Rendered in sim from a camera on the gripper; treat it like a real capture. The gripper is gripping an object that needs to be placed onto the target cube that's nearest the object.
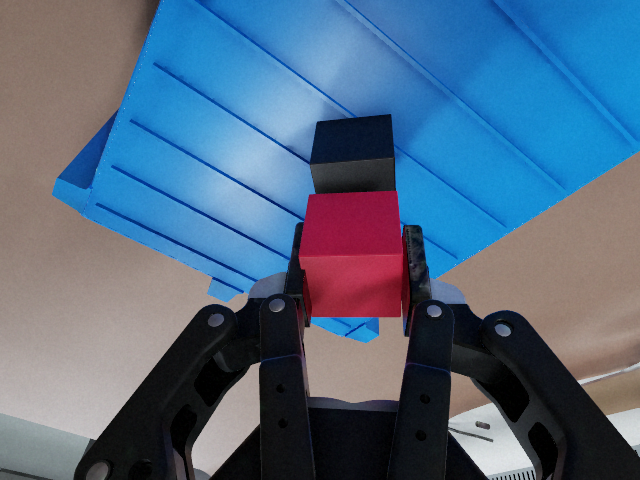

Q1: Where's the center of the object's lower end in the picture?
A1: [354, 225]
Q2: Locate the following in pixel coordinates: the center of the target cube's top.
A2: [355, 194]
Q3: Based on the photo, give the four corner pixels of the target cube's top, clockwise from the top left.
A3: [308, 163], [395, 156], [397, 221], [321, 225]
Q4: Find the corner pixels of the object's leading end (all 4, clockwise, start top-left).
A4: [308, 193], [397, 189], [396, 253], [318, 255]
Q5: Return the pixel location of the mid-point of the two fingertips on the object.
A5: [354, 238]
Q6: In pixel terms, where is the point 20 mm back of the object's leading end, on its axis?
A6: [353, 259]
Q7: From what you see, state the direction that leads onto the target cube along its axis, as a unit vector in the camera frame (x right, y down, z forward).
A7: [0.08, -0.71, 0.70]
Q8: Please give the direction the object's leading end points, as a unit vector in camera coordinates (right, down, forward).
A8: [0.08, -0.69, 0.72]
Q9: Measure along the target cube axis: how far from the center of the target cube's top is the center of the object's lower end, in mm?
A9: 13.5 mm
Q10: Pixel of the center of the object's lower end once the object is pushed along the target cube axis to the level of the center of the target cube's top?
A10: [355, 204]
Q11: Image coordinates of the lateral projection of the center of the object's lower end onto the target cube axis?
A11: [354, 214]
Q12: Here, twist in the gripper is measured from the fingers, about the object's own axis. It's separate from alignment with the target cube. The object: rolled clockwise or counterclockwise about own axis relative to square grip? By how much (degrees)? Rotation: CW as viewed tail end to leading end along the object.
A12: 1° counterclockwise
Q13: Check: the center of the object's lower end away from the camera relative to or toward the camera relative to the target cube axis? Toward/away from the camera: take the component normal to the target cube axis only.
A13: away
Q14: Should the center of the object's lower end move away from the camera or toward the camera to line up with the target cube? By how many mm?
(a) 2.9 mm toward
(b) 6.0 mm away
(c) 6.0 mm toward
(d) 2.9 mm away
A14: c
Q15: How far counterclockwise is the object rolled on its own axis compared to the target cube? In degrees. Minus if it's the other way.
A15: -2
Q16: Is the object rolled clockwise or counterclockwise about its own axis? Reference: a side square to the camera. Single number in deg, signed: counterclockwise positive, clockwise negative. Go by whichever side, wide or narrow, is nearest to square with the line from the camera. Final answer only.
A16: 5
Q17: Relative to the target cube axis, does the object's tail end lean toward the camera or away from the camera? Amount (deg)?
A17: 2° toward
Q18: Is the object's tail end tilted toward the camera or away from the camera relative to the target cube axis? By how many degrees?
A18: 2° toward
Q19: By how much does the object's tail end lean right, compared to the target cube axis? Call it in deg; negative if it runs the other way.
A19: 0
